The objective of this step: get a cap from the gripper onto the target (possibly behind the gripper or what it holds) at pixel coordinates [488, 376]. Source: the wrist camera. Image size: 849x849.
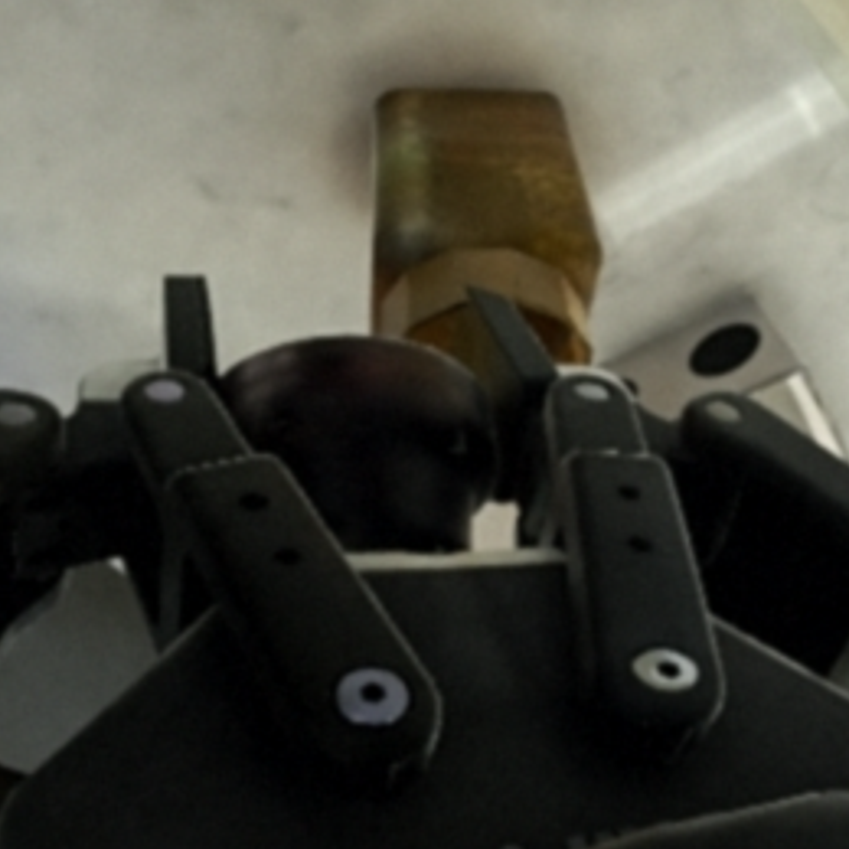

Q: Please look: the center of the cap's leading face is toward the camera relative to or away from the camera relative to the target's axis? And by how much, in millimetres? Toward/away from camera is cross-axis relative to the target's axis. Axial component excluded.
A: Toward, 14.5 mm
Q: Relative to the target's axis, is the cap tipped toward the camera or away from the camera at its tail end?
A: Away
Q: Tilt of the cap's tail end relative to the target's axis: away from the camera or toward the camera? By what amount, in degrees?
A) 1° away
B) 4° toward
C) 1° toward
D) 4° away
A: D
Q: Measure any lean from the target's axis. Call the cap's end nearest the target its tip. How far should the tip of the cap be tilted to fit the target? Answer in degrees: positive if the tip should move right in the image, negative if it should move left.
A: +3°
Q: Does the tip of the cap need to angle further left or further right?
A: Further right
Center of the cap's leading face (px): (342, 416)
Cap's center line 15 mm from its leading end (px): (345, 497)
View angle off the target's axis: 48°
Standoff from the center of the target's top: 19.5 mm
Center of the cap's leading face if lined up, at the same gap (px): (497, 462)
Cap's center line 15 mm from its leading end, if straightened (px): (340, 494)
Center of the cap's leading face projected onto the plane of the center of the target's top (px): (343, 328)
